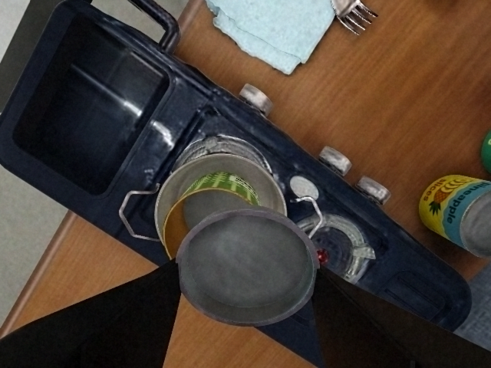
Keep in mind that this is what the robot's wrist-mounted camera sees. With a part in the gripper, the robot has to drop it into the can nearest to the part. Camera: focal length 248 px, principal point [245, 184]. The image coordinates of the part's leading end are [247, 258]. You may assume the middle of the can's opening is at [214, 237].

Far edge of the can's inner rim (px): [209, 281]
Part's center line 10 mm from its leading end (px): [246, 273]
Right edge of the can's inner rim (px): [264, 244]
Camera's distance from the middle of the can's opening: 15.5 cm
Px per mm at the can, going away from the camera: 1.5
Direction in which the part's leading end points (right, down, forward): [0.02, -0.36, 0.93]
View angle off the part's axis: 37.8°
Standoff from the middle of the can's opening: 30.3 mm
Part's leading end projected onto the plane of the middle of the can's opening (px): [246, 233]
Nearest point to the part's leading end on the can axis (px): [207, 264]
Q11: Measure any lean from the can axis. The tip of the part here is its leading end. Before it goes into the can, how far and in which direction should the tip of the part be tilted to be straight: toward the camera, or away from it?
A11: 8.4° away from the camera
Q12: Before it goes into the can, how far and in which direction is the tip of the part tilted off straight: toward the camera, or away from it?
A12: 8.4° toward the camera
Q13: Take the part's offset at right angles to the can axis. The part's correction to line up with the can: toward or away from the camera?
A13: Away
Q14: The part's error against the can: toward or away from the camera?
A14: Toward
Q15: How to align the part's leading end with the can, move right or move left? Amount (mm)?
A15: Left, 18.7 mm
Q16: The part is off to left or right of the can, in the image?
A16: Right
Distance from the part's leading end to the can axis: 19.6 mm
